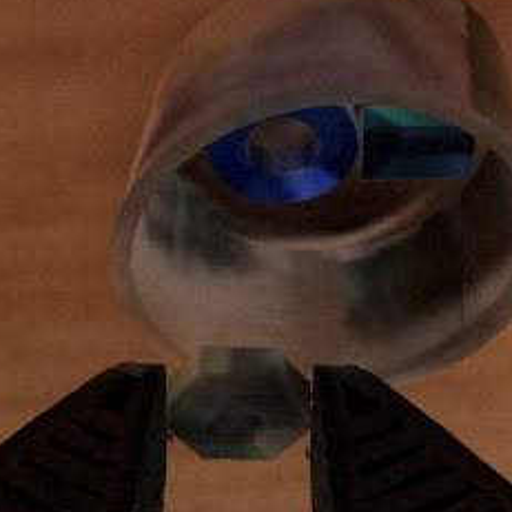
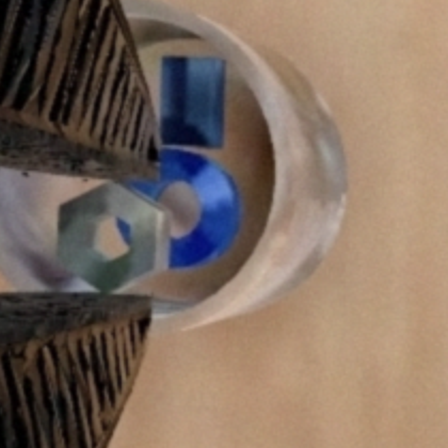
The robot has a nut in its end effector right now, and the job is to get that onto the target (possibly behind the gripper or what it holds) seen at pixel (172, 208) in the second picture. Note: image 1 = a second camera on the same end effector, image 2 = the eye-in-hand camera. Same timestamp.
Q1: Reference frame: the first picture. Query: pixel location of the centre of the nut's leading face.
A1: [238, 382]
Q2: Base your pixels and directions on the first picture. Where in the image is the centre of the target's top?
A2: [282, 148]
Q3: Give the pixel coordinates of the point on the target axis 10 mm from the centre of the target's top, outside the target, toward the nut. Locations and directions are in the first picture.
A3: [285, 213]
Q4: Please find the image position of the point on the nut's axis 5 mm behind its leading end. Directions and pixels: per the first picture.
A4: [237, 428]
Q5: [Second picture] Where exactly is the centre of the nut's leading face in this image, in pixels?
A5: [122, 237]
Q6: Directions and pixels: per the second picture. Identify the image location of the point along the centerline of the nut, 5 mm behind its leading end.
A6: [106, 236]
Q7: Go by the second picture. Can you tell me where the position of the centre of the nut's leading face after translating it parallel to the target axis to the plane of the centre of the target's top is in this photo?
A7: [209, 245]
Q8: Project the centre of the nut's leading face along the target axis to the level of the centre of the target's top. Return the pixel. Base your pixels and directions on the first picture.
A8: [239, 186]
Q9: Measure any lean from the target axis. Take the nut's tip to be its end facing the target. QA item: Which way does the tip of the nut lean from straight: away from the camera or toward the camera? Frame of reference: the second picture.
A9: The tip leans 5° away from the camera.
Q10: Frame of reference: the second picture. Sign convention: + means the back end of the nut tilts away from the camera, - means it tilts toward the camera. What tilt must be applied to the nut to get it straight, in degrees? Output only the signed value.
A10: +5
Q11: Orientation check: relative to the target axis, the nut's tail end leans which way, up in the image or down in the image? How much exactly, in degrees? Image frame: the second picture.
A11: Down, 1°
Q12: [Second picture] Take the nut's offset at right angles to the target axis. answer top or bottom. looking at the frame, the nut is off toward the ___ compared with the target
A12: bottom
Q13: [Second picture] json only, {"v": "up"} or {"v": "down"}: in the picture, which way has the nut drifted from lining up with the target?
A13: {"v": "down"}
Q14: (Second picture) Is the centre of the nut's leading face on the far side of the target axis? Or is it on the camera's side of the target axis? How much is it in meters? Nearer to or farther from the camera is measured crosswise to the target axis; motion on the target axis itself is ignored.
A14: Camera's side, 0.006 m
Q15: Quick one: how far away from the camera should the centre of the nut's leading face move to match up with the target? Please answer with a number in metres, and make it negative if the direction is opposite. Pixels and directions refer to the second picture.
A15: 0.006
